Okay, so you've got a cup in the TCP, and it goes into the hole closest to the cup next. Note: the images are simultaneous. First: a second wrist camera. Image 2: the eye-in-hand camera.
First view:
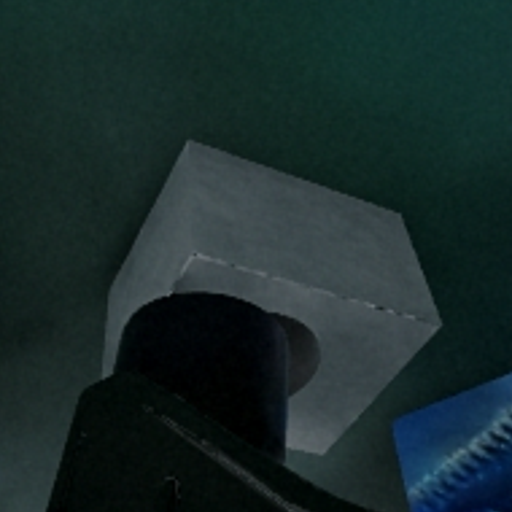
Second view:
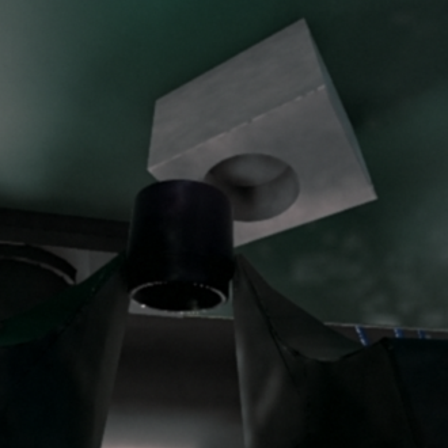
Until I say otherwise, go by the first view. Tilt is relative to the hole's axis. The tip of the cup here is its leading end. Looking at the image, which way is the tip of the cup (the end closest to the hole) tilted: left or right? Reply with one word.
right

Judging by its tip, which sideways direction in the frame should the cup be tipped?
Left

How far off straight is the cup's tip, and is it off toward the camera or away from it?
5°, toward the camera

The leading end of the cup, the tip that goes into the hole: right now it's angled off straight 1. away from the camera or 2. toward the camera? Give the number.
2

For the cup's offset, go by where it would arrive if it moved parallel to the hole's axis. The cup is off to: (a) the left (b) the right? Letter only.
a

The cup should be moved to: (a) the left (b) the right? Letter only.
b

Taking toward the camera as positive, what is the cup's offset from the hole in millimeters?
25.0 mm

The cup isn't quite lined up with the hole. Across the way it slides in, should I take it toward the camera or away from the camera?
away

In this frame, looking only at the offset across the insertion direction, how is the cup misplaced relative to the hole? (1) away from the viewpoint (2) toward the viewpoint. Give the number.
2
